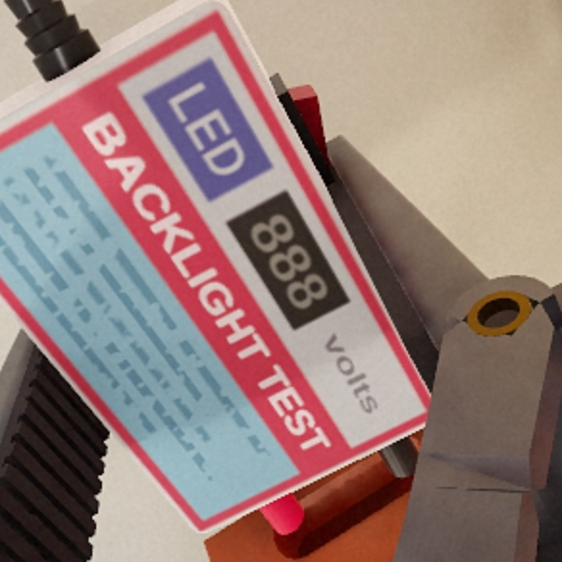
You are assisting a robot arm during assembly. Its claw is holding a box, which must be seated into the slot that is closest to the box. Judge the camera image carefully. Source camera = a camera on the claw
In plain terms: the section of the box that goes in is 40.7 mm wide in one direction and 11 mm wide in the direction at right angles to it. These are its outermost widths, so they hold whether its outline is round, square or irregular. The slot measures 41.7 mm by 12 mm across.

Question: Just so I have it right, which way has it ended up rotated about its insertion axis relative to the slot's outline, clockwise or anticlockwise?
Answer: Clockwise
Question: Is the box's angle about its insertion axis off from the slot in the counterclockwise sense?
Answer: No.
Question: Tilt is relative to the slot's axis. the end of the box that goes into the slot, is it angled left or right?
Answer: right
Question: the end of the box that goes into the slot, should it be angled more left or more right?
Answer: left
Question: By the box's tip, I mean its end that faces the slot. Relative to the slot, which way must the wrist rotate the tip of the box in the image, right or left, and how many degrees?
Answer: Left, 9 degrees
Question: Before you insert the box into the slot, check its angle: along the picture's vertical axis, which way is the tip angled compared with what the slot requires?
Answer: Down
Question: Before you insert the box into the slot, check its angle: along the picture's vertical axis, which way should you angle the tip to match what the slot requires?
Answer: Up
